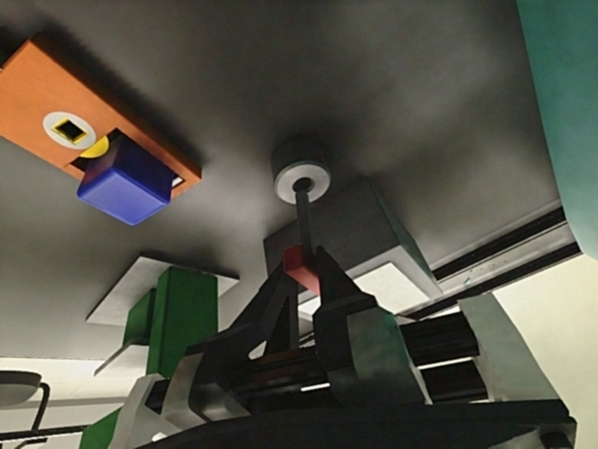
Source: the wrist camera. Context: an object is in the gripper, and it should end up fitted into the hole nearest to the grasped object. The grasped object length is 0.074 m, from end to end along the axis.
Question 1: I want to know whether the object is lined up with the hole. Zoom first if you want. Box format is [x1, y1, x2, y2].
[250, 150, 350, 250]
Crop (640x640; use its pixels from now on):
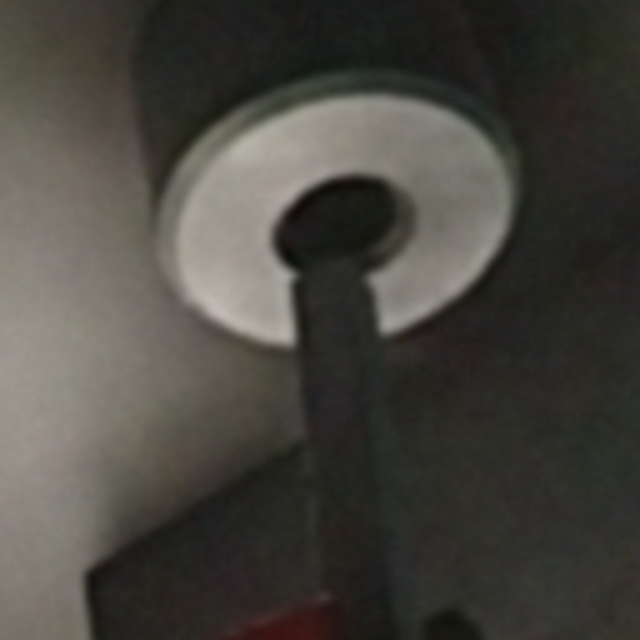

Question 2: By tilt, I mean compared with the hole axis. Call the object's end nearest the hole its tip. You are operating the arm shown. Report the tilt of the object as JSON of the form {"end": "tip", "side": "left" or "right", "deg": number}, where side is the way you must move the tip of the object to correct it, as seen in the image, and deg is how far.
{"end": "tip", "side": "left", "deg": 6}

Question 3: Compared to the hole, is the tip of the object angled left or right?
Right.

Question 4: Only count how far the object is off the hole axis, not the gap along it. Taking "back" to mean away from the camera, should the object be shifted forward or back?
forward

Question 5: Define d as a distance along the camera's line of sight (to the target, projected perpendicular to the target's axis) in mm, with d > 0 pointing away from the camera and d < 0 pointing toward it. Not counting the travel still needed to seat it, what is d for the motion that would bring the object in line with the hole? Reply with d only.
-3.6

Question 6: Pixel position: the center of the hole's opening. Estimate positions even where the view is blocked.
[344, 229]

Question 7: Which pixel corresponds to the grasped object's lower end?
[331, 282]

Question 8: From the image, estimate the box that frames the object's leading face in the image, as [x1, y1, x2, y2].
[285, 249, 377, 314]

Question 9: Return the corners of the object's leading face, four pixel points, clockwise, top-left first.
[285, 276], [345, 249], [377, 288], [318, 314]

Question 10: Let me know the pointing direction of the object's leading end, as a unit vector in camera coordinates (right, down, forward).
[-0.08, -0.80, 0.60]

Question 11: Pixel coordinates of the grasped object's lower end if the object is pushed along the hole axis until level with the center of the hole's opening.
[324, 257]

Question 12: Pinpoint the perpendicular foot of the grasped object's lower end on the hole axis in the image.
[351, 255]

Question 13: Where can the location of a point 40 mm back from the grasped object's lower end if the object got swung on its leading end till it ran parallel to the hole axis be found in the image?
[404, 549]

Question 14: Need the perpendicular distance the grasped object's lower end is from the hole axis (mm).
4.8 mm
